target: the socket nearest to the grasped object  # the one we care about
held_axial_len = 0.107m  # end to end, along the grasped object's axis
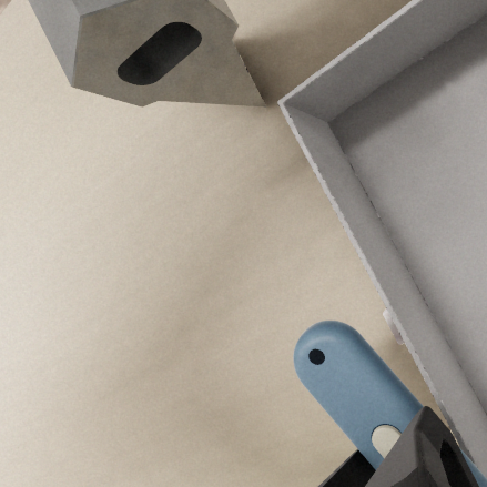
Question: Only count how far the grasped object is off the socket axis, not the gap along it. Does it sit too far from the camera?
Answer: Yes.
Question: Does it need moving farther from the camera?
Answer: No.
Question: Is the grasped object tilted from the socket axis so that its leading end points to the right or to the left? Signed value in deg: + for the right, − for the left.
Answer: -12
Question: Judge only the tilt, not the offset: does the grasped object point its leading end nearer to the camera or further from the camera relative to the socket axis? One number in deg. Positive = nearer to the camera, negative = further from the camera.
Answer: +2
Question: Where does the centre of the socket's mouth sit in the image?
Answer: [160, 55]
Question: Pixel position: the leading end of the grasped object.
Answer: [306, 329]
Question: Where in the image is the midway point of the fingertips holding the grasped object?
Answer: [403, 440]
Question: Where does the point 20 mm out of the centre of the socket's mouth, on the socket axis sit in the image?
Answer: [183, 98]
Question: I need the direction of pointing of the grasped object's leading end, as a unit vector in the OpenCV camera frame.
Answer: [-0.66, -0.75, 0.03]
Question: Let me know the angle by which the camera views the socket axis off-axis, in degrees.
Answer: 54 degrees
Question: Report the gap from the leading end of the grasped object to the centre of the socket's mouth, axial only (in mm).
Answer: 121.2 mm
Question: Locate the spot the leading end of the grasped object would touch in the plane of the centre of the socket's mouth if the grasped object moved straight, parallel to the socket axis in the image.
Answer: [170, 74]
